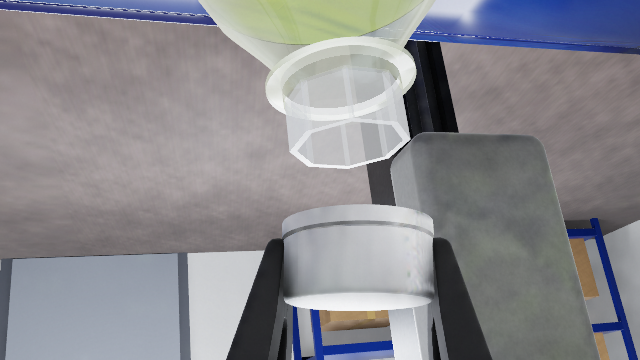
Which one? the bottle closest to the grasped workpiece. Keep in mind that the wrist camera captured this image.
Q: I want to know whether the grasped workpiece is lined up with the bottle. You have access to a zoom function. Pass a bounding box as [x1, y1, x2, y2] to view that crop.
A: [190, 60, 490, 360]
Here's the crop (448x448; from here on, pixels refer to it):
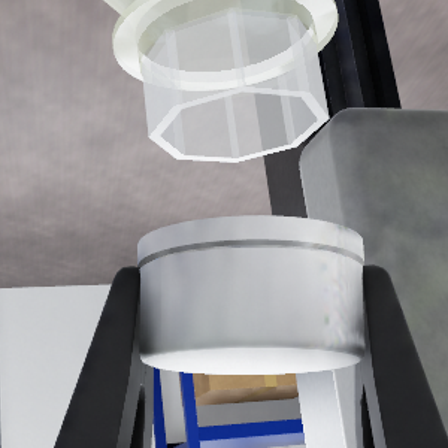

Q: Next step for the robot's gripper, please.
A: Tilt the grasped workpiece's tail end 6 degrees right and 2 degrees toward the camera, pivoting on its leading end. Shift the grasped workpiece 0.7 mm right and 7.5 mm toward the camera. Then guide it straight on.

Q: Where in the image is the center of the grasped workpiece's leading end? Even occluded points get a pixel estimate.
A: (249, 246)

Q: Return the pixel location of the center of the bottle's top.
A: (238, 127)

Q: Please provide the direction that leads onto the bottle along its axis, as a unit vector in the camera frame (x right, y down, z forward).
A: [-0.11, -0.93, 0.36]

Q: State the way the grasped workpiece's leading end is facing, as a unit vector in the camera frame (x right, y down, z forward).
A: [0.00, -0.95, 0.31]

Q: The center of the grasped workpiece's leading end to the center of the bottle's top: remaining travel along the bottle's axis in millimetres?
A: 14.7 mm

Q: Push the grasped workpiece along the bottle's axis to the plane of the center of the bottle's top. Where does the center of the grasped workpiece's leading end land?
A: (236, 149)
